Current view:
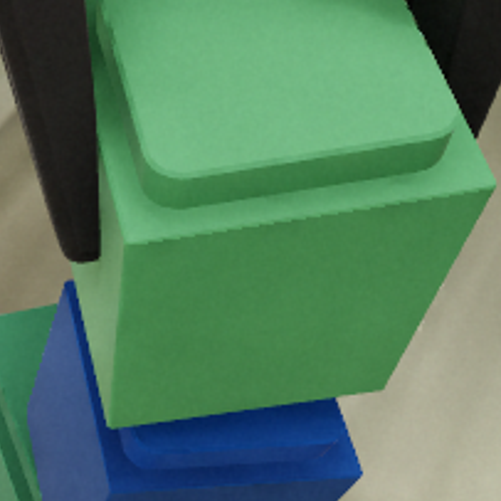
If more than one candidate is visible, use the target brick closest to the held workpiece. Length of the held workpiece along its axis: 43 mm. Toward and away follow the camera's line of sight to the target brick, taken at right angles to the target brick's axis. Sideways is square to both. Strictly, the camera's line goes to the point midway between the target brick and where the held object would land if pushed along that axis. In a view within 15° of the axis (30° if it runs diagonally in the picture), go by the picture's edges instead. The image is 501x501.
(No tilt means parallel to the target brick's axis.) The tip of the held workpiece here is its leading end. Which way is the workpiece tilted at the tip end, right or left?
Right
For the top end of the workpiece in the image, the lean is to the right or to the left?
left
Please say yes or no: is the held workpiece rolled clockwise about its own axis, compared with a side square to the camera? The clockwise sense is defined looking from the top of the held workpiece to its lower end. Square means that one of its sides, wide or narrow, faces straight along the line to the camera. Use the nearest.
No
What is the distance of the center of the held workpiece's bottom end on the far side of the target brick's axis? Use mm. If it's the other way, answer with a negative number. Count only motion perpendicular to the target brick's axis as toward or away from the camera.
3
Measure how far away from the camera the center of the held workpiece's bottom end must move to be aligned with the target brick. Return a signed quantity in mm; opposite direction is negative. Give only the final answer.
-3
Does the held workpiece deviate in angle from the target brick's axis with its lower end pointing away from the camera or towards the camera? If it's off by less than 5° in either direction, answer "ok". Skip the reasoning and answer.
Away
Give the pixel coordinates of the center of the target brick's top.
[217, 353]
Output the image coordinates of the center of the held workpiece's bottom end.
[210, 299]
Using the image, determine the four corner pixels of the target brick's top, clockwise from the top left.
[93, 273], [290, 262], [354, 441], [136, 455]
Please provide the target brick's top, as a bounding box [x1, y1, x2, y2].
[93, 262, 354, 455]
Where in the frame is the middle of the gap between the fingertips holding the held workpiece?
[239, 224]
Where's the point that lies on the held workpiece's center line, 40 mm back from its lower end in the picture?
[262, 69]
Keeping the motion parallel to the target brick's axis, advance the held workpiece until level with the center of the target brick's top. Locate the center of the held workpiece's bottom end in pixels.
[198, 322]
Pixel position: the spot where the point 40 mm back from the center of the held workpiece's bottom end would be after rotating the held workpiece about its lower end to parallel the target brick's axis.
[333, 58]
